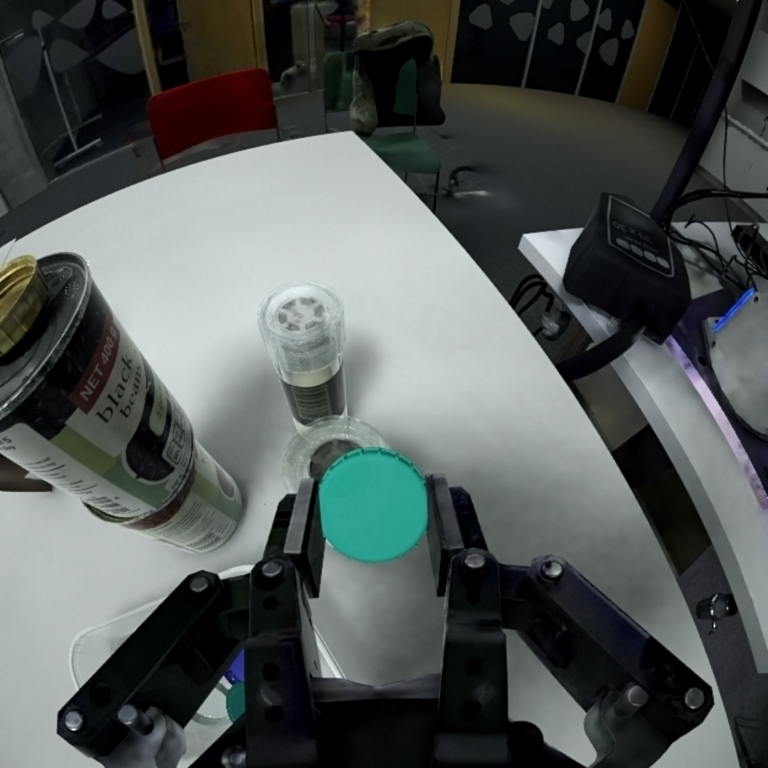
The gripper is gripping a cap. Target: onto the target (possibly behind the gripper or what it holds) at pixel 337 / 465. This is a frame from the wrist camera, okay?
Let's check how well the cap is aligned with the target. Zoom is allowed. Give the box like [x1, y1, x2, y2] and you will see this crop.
[180, 340, 550, 710]
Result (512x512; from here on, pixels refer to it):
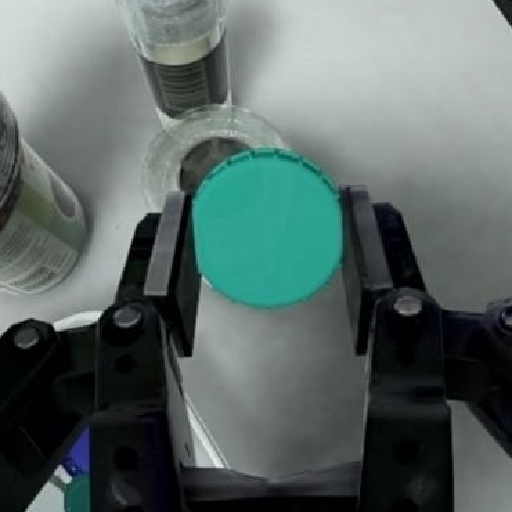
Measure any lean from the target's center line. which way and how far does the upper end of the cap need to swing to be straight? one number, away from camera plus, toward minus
+28°
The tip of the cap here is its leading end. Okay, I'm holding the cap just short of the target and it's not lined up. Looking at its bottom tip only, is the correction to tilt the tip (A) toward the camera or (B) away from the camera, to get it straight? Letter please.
A
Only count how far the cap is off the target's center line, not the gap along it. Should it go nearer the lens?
No
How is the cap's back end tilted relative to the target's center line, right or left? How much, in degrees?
Left, 5 deg
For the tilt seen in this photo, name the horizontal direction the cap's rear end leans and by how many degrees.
Left, 5°
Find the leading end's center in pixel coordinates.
(267, 225)
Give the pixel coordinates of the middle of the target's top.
(217, 173)
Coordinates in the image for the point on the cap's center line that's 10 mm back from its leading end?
(266, 235)
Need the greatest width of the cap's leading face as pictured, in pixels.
155 px
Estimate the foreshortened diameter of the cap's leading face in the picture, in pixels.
148 px
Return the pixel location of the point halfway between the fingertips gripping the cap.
(267, 220)
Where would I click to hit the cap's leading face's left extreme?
(190, 230)
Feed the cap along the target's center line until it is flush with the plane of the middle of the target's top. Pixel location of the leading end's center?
(266, 236)
